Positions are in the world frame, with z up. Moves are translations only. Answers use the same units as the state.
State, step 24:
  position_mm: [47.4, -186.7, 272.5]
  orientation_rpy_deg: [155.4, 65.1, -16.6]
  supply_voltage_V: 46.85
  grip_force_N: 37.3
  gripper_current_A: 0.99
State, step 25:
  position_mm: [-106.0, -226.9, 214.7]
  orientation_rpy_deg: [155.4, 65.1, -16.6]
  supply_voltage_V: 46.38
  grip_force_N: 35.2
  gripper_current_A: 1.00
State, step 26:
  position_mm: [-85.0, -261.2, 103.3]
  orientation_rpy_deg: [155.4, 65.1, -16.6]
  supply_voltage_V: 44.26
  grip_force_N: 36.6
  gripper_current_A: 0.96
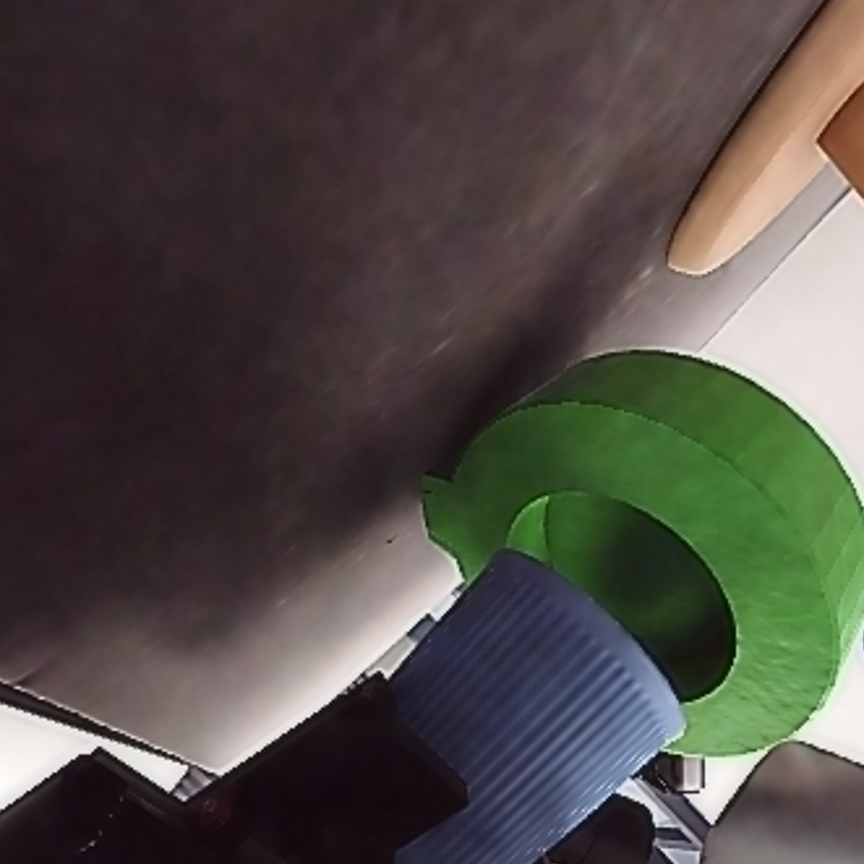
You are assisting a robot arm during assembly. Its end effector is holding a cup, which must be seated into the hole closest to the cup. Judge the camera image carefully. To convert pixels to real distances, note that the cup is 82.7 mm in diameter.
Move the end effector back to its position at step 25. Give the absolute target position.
[-106.0, -226.9, 214.7]
